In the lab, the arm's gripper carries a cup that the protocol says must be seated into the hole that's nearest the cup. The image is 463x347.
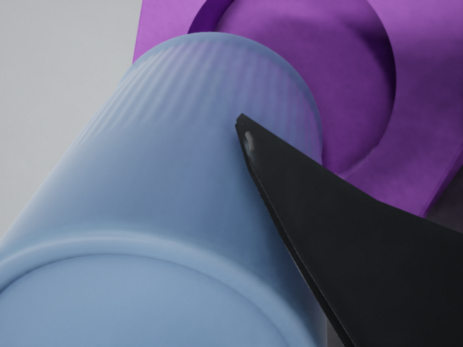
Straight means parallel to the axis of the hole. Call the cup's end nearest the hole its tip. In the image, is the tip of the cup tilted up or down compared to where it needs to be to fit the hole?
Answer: up
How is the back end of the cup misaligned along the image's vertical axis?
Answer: Tilted down
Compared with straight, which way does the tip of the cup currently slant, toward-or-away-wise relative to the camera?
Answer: Away from the camera
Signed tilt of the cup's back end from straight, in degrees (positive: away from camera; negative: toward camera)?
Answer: -19°
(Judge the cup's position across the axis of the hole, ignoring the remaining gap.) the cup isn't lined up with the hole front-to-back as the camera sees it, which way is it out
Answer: back, away from the camera
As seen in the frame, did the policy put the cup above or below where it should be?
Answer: Below
